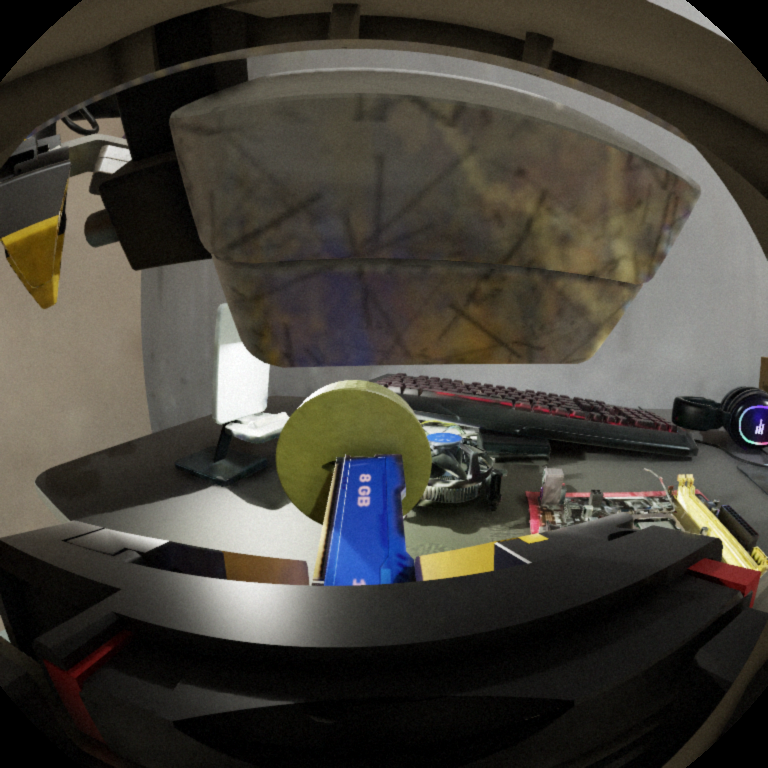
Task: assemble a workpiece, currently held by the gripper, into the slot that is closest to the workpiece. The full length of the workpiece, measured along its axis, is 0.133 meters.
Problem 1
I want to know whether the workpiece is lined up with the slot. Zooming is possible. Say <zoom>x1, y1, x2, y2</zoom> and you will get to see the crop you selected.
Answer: <zoom>230, 380, 490, 640</zoom>
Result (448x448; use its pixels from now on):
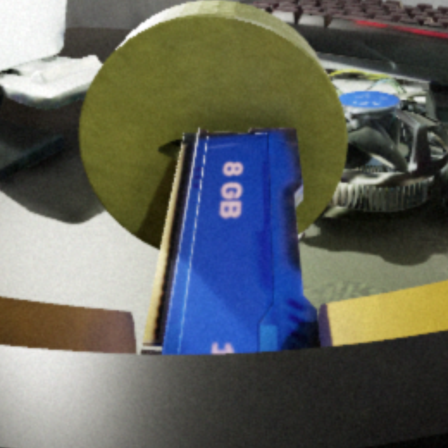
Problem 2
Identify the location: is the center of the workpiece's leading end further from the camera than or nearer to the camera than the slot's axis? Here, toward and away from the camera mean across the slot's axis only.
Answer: Nearer
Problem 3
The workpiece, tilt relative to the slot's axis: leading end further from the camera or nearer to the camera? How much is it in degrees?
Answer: 10° nearer
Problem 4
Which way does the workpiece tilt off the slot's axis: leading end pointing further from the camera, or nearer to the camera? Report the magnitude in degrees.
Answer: 10° nearer
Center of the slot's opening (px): [211, 149]
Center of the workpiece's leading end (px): [239, 134]
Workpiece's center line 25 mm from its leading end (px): [236, 184]
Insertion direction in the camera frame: [-0.04, -0.15, 0.99]
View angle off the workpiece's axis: 32°
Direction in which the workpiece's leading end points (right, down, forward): [-0.01, -0.33, 0.95]
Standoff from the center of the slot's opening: 0.60 cm
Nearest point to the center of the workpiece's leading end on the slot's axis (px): [210, 156]
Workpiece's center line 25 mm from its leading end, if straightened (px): [239, 170]
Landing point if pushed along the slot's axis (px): [239, 127]
